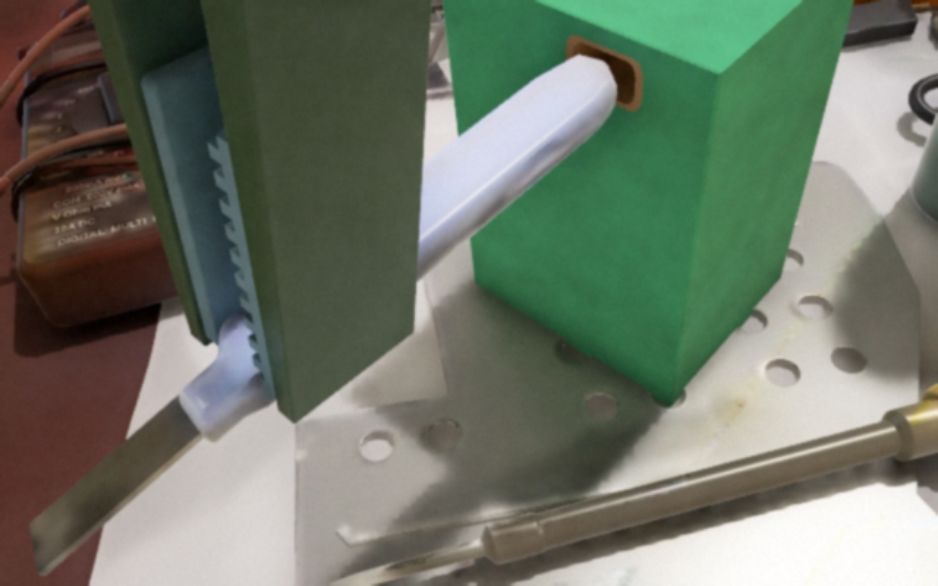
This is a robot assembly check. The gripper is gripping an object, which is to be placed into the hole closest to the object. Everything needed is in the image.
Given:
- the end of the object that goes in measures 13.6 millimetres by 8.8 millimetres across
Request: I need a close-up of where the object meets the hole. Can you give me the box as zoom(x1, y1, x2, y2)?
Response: zoom(410, 0, 670, 260)
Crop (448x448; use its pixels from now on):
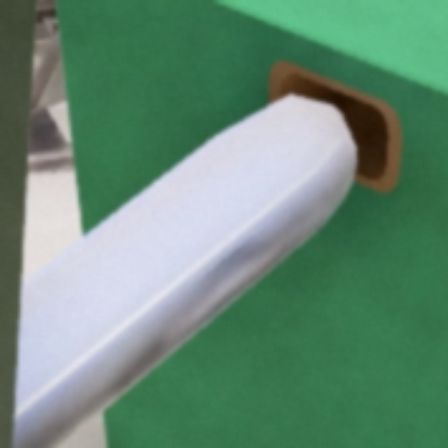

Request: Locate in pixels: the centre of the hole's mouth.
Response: (332, 126)

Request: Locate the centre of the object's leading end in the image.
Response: (331, 127)

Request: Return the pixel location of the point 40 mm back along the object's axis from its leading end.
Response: (74, 334)

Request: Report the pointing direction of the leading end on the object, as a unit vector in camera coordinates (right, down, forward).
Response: [0.68, -0.60, 0.42]

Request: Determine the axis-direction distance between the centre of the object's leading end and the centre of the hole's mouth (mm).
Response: 1 mm

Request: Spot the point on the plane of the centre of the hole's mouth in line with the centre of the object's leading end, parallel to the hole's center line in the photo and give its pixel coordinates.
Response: (335, 123)

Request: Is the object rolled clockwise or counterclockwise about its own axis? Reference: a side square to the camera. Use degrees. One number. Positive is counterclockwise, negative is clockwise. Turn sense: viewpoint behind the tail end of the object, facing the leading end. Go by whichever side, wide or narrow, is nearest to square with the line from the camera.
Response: 30

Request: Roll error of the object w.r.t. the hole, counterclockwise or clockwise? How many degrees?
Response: Clockwise, 10°

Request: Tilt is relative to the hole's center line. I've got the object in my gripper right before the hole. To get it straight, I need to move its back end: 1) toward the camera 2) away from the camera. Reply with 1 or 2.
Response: 1

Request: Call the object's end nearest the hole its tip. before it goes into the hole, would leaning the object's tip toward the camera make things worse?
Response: yes

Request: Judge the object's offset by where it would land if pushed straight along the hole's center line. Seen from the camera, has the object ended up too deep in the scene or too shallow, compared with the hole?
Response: Too shallow

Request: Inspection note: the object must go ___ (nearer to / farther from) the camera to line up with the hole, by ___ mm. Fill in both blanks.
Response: Farther from, 1 mm
